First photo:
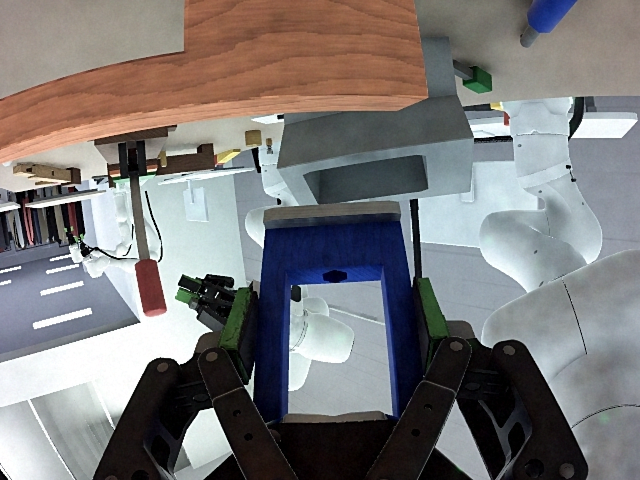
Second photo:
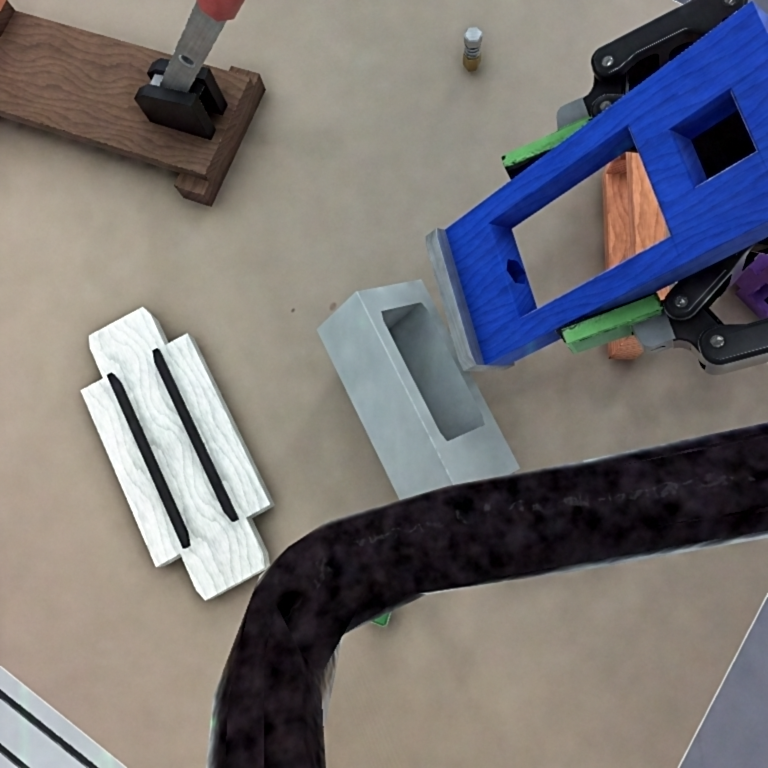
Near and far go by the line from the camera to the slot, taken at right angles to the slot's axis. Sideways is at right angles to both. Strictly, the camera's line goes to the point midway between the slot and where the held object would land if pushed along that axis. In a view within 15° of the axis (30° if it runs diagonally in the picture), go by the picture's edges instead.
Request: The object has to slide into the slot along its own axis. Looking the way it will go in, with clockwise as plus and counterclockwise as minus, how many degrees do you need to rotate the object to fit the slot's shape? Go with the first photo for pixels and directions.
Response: -13°
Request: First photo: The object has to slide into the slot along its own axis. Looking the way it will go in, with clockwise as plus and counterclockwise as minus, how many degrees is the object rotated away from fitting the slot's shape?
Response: +13°
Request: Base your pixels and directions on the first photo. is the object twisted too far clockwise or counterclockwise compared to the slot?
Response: clockwise
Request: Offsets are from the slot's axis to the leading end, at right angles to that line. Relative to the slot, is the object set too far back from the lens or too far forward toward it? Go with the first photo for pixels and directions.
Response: Too far forward toward the lens, 2.3 mm.
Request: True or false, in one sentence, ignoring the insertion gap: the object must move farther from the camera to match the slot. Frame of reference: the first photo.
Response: True, it must move farther from the camera.
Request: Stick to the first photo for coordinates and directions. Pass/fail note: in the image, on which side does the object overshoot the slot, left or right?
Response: Left
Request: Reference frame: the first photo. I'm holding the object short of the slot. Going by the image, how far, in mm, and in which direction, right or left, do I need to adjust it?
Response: 19.6 mm, right
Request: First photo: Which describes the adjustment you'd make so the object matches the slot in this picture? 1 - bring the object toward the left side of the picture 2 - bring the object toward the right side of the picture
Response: 2
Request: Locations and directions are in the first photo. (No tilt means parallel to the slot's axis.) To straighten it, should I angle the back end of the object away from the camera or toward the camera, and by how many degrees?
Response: Away from the camera, 3 degrees
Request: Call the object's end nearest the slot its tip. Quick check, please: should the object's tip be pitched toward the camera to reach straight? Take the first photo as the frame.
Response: Yes
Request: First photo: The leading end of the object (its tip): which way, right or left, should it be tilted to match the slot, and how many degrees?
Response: Right, 4°
